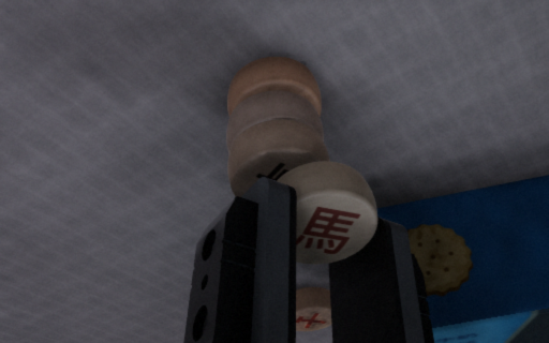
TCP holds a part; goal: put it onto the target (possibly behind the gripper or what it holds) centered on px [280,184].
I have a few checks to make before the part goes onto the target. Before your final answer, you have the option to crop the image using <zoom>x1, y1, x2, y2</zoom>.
<zoom>190, 40, 480, 330</zoom>
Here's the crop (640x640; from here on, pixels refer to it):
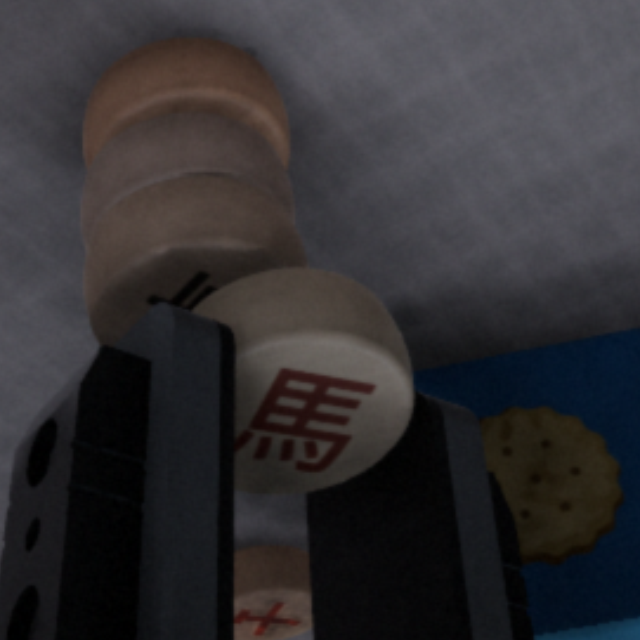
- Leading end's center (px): [280, 349]
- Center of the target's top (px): [200, 318]
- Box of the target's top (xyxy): [89, 243, 310, 383]
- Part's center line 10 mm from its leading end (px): [296, 419]
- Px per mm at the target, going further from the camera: 5.7
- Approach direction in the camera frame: [-0.09, -0.76, 0.64]
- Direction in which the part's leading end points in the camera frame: [-0.10, -0.67, 0.74]
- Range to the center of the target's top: 13.2 cm
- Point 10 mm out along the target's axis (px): [209, 392]

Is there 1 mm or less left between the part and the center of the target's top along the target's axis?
No
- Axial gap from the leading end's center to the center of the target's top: 5 mm
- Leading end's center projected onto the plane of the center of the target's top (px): [273, 310]

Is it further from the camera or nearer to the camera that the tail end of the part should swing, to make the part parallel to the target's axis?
Further

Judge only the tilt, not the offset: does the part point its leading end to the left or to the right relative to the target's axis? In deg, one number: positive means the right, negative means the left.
-2

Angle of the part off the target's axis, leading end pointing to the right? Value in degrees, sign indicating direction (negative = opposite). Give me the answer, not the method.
-2
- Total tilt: 8°
